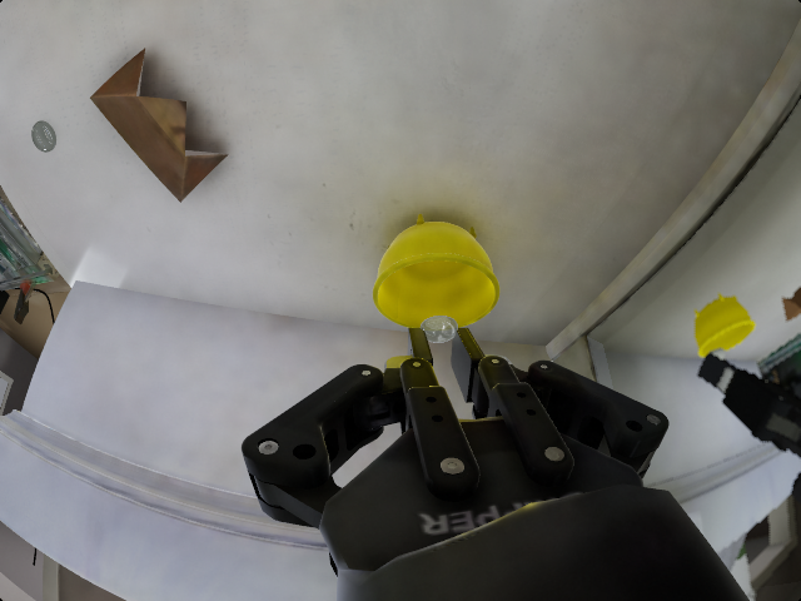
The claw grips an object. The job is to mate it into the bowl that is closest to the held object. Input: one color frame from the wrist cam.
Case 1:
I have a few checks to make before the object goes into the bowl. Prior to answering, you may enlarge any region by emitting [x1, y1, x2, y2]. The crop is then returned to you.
[330, 220, 560, 450]
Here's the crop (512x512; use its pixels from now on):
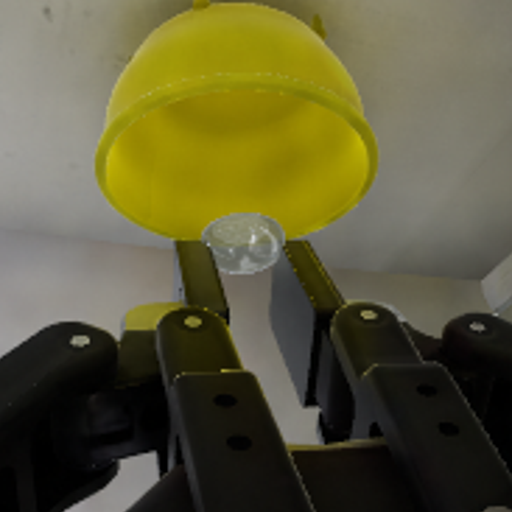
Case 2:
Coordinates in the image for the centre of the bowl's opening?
[236, 178]
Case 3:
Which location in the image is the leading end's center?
[241, 228]
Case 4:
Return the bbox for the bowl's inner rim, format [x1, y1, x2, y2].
[106, 91, 366, 243]
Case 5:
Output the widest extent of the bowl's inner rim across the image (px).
261 px
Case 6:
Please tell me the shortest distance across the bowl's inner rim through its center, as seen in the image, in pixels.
151 px
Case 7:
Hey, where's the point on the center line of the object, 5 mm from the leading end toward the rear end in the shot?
[243, 248]
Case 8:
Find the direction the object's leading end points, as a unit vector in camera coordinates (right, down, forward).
[-0.02, -0.83, 0.55]
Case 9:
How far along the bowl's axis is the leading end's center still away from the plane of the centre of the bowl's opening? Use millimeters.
3 mm
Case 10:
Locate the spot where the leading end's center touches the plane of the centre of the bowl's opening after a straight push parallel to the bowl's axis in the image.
[241, 217]
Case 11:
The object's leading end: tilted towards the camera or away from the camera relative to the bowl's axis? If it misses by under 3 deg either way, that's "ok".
ok
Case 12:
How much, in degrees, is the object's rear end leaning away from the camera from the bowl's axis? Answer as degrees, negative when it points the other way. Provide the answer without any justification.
1.3
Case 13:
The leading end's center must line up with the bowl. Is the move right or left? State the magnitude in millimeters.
left, 1 mm
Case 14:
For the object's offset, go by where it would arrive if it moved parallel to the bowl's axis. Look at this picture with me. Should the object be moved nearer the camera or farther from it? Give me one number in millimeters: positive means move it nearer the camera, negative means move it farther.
+16 mm
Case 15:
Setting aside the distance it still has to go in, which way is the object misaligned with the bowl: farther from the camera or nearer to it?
Farther
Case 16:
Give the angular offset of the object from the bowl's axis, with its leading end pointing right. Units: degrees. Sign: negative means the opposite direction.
-3.0
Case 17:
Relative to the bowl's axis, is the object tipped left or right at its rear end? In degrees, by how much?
right, 3.0 deg
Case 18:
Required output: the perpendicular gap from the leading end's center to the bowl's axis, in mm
16 mm
